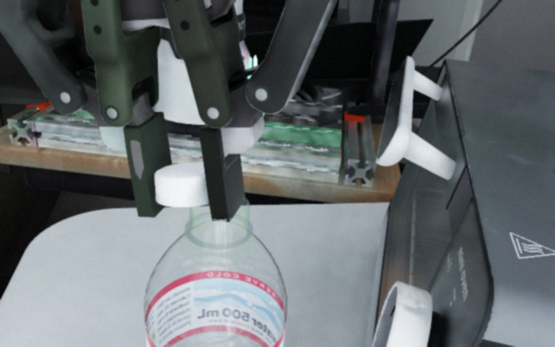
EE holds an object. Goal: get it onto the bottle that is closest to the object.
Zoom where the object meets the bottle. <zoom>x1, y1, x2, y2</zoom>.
<zoom>70, 107, 310, 347</zoom>
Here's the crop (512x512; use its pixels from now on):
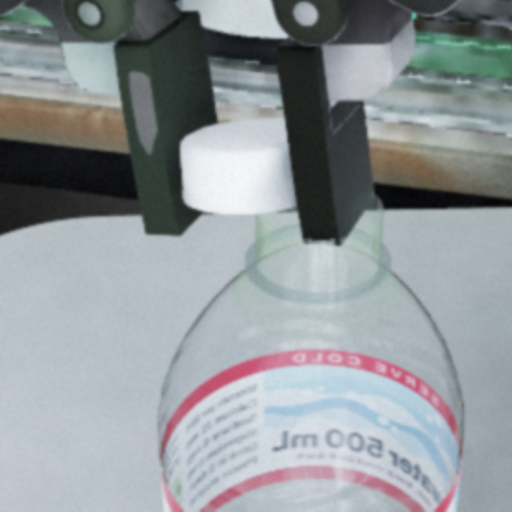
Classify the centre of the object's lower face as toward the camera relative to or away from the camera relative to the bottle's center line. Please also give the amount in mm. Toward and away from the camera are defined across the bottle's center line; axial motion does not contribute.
Away, 4.7 mm
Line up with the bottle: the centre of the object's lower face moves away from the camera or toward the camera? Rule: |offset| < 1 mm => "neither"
Toward
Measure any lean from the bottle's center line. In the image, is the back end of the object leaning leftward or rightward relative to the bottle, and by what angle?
Leftward, 4°
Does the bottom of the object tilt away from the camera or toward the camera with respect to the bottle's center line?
Toward
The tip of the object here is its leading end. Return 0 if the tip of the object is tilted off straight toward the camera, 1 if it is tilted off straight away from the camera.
0
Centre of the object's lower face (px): [256, 191]
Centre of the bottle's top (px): [318, 257]
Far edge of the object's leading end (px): [259, 171]
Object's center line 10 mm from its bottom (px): [252, 140]
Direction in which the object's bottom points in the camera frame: [0.02, 0.97, 0.25]
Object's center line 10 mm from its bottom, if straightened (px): [256, 144]
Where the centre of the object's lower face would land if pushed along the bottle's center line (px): [257, 244]
